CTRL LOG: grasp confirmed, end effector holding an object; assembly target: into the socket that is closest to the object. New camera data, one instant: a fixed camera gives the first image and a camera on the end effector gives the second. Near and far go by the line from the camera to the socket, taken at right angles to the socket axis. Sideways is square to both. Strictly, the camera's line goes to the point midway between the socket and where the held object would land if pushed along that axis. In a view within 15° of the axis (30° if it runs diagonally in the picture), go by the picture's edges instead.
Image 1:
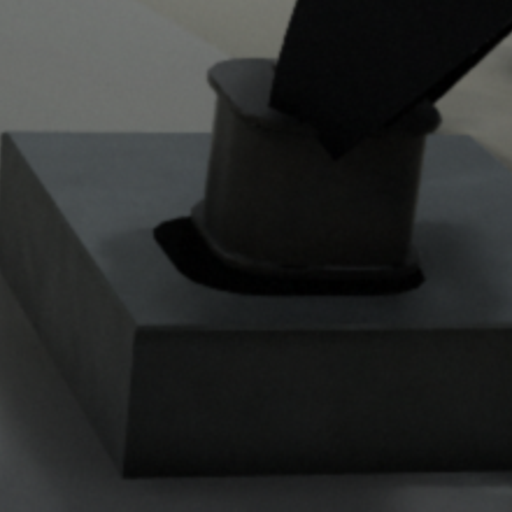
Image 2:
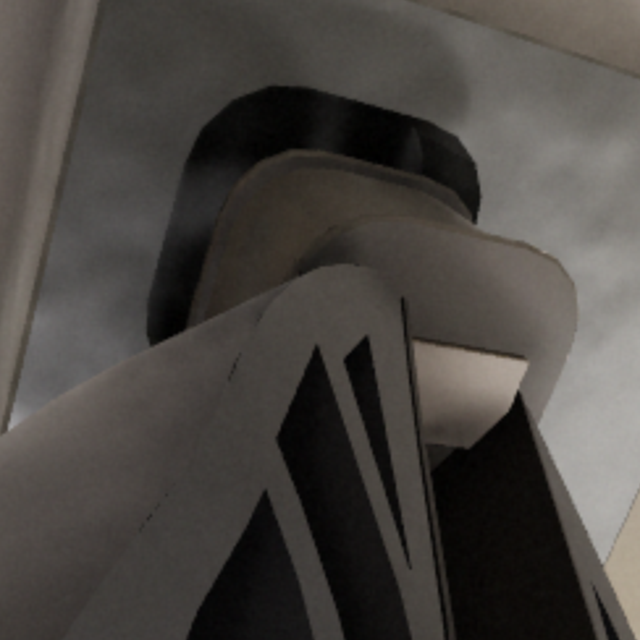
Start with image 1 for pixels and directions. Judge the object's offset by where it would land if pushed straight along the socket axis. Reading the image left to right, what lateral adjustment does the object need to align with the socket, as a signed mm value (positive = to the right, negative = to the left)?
-2.0 mm

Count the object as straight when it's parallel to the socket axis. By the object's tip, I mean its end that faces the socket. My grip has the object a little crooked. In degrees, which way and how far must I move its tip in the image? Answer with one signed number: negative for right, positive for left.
-2°

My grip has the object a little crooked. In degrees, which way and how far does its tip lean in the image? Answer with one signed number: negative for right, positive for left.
2°

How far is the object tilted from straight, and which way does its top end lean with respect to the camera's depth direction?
2 degrees, top end toward the camera

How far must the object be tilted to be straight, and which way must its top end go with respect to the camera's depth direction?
2 degrees, top end away from the camera

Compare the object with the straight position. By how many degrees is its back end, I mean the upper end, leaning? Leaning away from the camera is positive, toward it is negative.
-2°

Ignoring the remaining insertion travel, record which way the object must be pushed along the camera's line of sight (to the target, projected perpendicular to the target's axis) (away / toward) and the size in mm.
Toward, 2.3 mm

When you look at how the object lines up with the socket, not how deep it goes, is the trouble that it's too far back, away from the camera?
Yes

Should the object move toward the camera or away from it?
toward
